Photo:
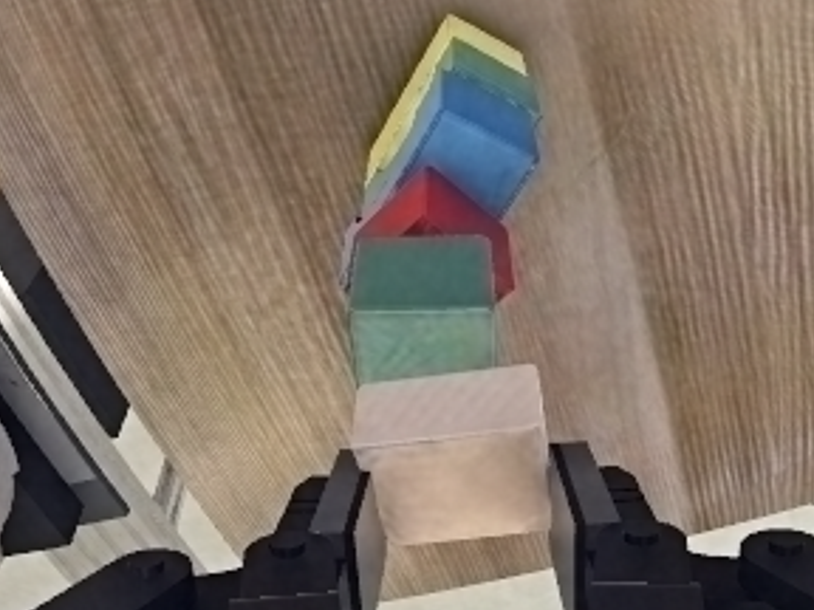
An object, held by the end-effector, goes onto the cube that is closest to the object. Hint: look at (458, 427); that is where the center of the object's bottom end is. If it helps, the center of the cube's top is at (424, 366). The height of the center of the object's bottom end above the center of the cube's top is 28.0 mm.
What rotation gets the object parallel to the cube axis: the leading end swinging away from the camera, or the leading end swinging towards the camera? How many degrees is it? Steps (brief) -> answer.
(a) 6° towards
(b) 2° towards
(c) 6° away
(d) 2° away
Leading end at (458, 427)
10 mm back along its center line: (459, 471)
If it were straight, that would be at (460, 466)
The difference has a component of 4.3 px away from the camera
At about 4.09 px/mm, that's 4.3 / 4.09 = 1.1 mm
Its tail end leans asin(1.1 / 10) = 6° that way, so its leading end points towards the camera
Final answer: c
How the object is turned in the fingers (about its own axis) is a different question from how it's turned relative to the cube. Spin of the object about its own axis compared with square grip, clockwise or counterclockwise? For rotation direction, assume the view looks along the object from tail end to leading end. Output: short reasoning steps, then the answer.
Across its leading end, its midline runs from (374, 437) to (544, 416)
Square in the fingers, that would run from (372, 429) to (545, 424)
So it's rolled about 8° counterclockwise
Final answer: counterclockwise
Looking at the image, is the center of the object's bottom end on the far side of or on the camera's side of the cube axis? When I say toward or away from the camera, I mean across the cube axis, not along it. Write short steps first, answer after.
Leading end at (458, 427), cube at (424, 366)
Gap along the axis ≈ 28.0 mm
Pushed straight on, it lands at (456, 334)
Its miss has a component of 32.0 px towards the camera
Scale that way ≈ 3.83 px/mm
Offset = 32.0 / 3.83 = 8.4 mm
Final answer: camera's side
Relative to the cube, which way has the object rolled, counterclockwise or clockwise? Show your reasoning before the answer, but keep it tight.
Across its leading end, its midline runs from (374, 437) to (544, 416)
Matched to the cube, that would run from (372, 429) to (545, 424)
So it's rolled about 8° counterclockwise
Final answer: counterclockwise
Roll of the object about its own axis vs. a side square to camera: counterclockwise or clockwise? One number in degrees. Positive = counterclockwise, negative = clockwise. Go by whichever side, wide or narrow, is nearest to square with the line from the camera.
9
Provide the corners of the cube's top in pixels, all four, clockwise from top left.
(345, 311), (497, 306), (497, 416), (359, 420)
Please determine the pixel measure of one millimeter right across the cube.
4.8
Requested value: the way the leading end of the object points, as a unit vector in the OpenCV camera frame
[-0.06, -0.66, 0.75]
